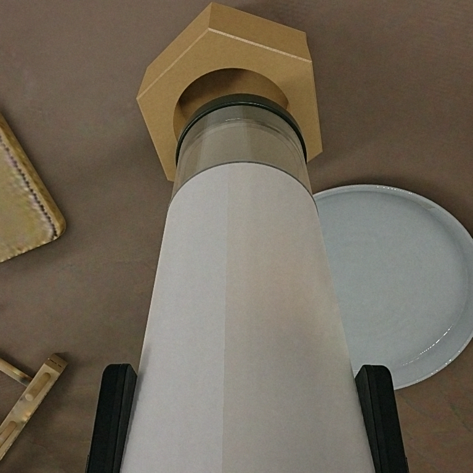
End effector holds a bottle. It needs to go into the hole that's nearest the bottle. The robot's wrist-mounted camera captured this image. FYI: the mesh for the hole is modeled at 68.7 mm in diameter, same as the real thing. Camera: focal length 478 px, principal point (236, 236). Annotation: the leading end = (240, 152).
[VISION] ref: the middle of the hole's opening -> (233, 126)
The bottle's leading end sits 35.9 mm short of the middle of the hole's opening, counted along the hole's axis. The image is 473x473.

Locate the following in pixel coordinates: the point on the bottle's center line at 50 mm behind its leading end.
(242, 209)

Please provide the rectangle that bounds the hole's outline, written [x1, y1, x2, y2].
[173, 67, 293, 176]

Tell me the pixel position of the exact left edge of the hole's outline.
(173, 126)

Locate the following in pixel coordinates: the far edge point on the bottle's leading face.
(240, 203)

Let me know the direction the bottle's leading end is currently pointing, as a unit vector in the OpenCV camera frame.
[0.00, -0.63, 0.78]

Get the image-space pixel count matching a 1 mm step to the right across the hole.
1.7

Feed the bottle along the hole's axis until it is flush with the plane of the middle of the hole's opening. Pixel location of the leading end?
(240, 118)

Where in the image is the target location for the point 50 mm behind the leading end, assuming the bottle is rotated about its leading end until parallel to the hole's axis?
(241, 214)

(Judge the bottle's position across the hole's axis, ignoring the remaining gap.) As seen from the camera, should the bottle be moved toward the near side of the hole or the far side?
far

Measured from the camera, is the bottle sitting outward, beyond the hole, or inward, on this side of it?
Inward

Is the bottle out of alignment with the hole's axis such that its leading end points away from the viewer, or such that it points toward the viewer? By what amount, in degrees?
Away, 3 degrees

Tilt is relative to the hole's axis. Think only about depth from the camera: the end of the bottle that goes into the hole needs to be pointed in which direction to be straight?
Toward the camera

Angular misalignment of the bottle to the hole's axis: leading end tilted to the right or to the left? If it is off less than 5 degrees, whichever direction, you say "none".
none

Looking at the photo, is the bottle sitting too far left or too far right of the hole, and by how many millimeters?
Too far right, 4.3 mm

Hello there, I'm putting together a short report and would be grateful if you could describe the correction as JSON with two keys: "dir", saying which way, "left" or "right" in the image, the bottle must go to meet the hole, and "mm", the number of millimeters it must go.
{"dir": "left", "mm": 4.3}
